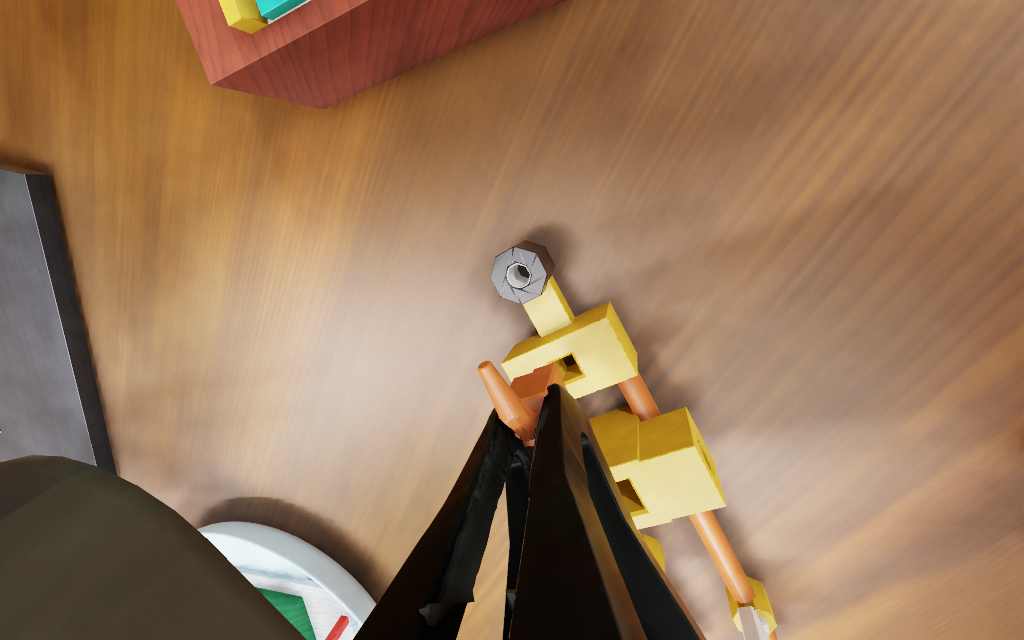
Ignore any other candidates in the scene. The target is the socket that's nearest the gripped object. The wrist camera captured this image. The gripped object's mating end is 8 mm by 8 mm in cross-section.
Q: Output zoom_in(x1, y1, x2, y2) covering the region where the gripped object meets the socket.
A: zoom_in(490, 320, 630, 460)
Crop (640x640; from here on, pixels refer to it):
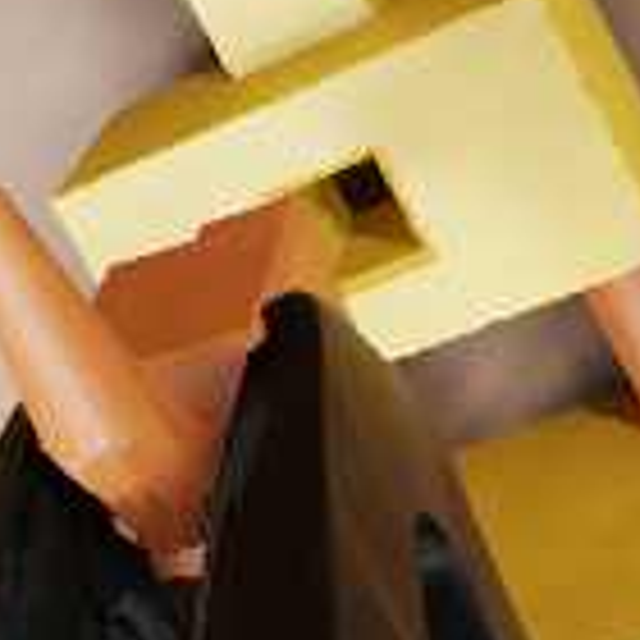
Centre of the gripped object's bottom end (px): (275, 237)
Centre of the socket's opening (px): (348, 227)
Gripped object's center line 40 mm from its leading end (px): (161, 574)
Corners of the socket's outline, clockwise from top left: (267, 198), (373, 153), (430, 256), (324, 299)
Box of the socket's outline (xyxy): [267, 153, 430, 299]
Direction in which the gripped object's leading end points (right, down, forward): [0.24, -0.35, 0.90]
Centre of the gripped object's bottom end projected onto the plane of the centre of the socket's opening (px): (301, 176)
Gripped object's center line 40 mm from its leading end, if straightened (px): (142, 545)
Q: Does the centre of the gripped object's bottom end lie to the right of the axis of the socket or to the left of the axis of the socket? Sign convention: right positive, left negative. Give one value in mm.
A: -5
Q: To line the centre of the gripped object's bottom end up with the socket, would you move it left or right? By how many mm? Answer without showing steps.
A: Right, 5 mm
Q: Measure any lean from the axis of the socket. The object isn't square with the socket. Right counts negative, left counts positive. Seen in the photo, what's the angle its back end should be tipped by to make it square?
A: 2°
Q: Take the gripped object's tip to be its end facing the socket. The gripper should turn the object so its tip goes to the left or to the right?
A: So the tip goes to the right.
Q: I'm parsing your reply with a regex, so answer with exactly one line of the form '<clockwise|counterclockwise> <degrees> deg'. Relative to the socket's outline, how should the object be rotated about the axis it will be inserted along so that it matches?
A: counterclockwise 5 deg
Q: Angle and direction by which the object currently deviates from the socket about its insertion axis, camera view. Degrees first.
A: 5° clockwise
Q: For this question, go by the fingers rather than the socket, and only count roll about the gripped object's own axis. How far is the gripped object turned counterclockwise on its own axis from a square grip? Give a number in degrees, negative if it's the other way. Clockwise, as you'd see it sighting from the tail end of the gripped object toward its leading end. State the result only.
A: -4
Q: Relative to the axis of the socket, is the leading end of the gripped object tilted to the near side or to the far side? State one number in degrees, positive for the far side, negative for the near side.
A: -2
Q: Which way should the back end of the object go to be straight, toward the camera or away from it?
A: Toward the camera, by 2°.
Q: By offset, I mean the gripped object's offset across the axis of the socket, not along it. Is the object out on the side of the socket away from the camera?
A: No
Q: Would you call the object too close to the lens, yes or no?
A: Yes
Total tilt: 3°
